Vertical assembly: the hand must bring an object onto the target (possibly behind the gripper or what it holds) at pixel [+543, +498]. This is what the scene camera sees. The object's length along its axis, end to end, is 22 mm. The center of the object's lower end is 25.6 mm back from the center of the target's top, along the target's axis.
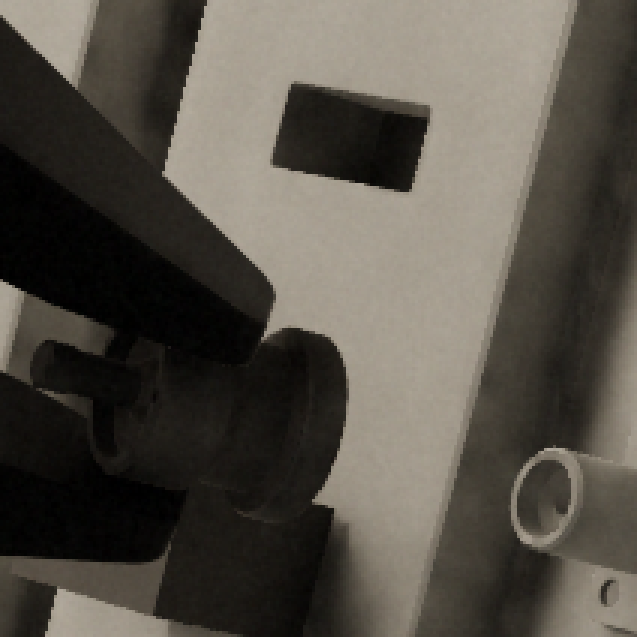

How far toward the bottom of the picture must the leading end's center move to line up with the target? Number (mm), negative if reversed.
0.5
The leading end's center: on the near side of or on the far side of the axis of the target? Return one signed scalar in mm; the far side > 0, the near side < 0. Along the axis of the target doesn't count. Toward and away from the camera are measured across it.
-0.6
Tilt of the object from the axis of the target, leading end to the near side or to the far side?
Near side
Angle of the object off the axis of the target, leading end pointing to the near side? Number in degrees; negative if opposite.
14
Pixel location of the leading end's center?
(303, 430)
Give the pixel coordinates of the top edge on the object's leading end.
(327, 335)
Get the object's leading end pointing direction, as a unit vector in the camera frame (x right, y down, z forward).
[0.89, 0.20, 0.41]
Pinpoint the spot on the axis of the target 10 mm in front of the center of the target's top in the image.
(449, 474)
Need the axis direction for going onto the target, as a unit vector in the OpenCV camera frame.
[0.77, 0.16, 0.62]
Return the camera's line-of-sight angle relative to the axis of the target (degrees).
49 degrees
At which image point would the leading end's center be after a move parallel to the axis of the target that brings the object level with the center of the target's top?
(550, 492)
